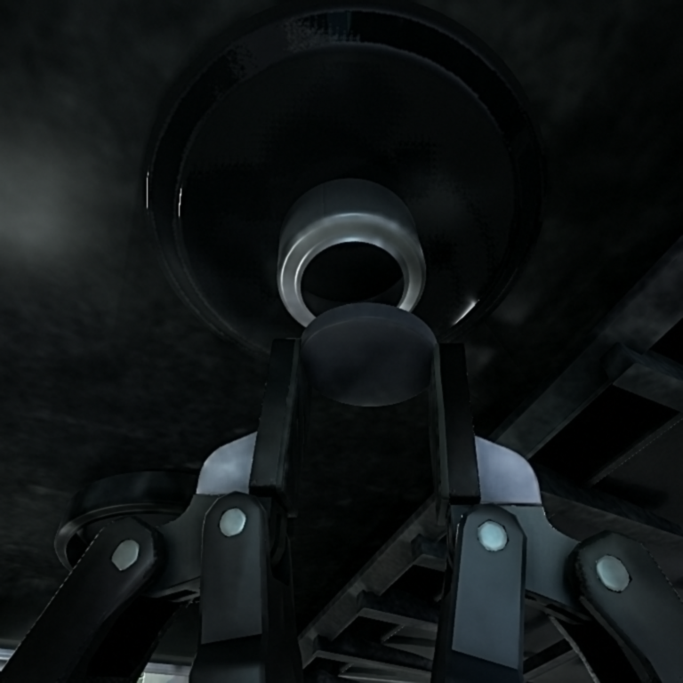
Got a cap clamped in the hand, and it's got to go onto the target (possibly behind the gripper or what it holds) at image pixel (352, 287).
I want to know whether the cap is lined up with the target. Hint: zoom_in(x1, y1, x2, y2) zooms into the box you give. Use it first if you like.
zoom_in(240, 160, 490, 410)
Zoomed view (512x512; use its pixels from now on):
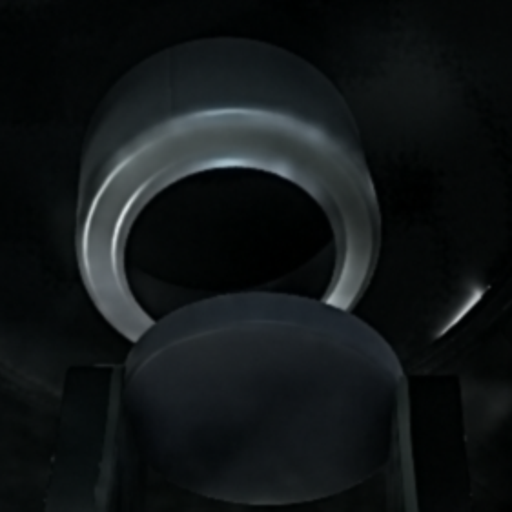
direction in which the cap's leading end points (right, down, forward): [0.06, -0.75, 0.66]
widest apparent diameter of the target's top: 226 px
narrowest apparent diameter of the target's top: 190 px
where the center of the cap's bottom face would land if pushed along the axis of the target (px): [246, 269]
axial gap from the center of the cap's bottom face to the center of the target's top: 27.0 mm

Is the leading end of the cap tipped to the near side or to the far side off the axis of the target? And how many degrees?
near side, 8 degrees
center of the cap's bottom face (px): [261, 389]
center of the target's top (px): [230, 260]

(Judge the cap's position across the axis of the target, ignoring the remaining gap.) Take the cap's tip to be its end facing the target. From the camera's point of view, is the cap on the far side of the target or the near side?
The far side

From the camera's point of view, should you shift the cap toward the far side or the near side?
The near side
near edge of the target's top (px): [217, 157]
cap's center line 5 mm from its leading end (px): [260, 421]

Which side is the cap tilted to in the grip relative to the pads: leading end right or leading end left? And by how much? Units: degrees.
0 degrees

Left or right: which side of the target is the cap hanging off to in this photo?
right

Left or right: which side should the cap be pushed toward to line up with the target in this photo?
left
